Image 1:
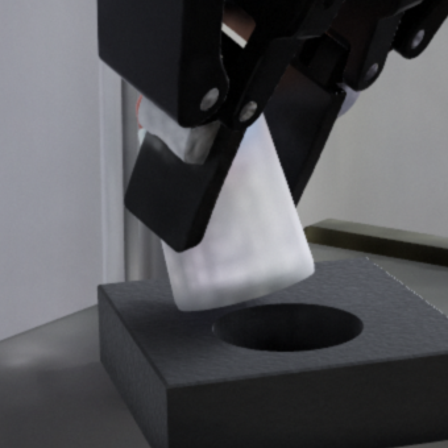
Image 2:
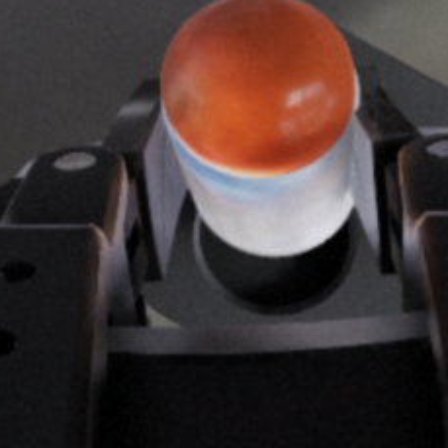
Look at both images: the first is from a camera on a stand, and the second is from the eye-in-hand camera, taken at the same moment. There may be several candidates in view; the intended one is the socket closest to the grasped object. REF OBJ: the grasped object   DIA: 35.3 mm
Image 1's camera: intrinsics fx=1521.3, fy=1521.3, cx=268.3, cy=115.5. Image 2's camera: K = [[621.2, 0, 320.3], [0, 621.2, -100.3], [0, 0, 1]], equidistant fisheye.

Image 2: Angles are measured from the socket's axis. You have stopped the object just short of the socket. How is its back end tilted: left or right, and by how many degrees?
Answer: Left, 4.0°
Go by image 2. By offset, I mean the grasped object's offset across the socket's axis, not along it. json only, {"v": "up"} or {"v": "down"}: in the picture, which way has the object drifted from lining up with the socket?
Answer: {"v": "up"}
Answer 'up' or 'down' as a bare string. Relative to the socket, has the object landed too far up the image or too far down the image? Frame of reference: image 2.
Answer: up
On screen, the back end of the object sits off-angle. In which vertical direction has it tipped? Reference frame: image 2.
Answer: Up
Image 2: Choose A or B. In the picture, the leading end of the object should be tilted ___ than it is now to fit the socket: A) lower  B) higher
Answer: B
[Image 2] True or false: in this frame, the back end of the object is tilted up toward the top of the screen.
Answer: True
